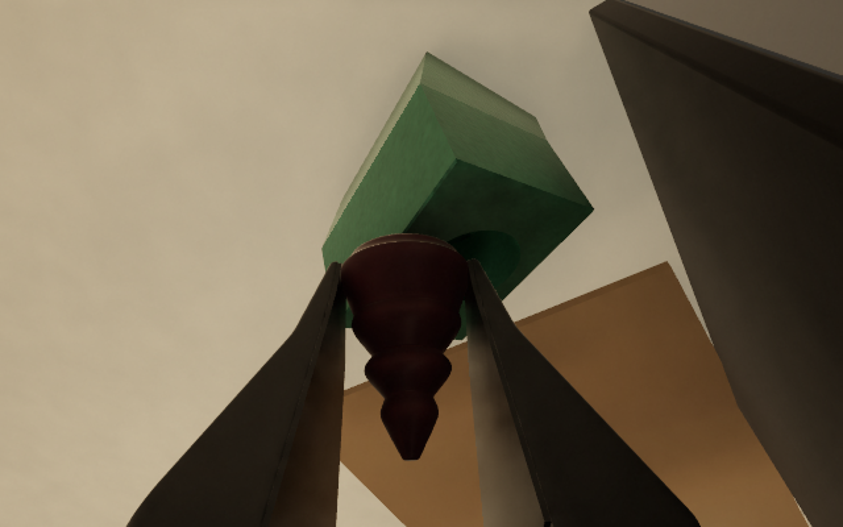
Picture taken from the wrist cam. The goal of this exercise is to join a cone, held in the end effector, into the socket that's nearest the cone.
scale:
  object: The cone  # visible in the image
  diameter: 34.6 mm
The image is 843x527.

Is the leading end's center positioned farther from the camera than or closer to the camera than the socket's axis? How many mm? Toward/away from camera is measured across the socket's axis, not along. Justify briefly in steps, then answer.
Leading end at [404, 257], socket at [469, 268]
Gap along the axis ≈ 9.7 mm
Pushed straight in, it lands at [396, 231]
Its miss has a component of 59.5 px closer to the camera
Scale that way ≈ 2.04 px/mm
Offset = 59.5 / 2.04 = 29.2 mm
Answer: 29.2 mm closer
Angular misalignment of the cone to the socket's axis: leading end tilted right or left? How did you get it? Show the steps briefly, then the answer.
Leading end at [404, 257]
50 mm back along its center line: [410, 453]
If it were straight, that would be at [459, 434]
The difference has a component of 56.8 px left
At about 4.6 px/mm, that's 56.8 / 4.6 = 12.3 mm
Its rear end leans asin(12.3 / 50) = 14° that way, so its leading end points right
Answer: right
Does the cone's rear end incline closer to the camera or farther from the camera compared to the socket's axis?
farther
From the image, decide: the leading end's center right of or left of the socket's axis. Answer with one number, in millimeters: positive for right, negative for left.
-17.0
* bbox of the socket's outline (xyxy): [417, 230, 520, 301]
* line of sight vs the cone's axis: 62°
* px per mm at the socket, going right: 3.0
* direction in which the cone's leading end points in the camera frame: [-0.04, -0.89, 0.46]
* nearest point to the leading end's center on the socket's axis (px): [479, 291]
